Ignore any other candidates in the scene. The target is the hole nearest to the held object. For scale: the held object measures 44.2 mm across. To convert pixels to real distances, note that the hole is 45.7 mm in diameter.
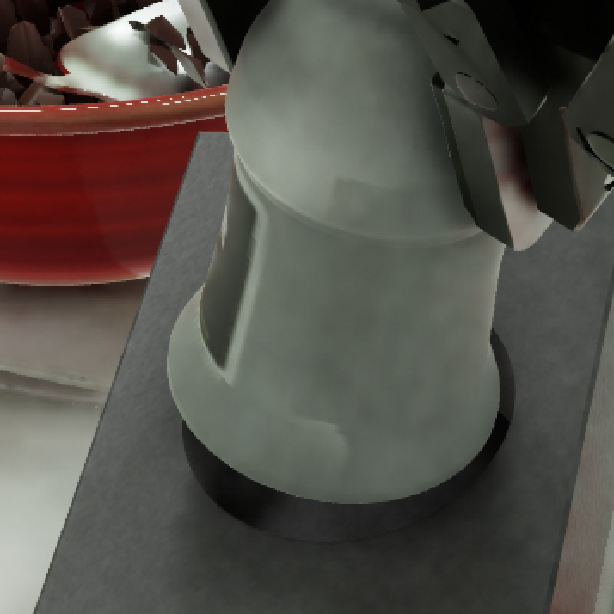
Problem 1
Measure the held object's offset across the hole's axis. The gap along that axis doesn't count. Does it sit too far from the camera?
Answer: No.
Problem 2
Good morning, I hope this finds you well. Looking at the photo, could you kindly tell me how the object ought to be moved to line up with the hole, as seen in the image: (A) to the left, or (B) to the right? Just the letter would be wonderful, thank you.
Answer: B
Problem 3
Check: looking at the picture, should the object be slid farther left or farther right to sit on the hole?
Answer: Farther right
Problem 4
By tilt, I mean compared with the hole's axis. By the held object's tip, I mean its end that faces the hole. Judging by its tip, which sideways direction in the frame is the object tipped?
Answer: Left
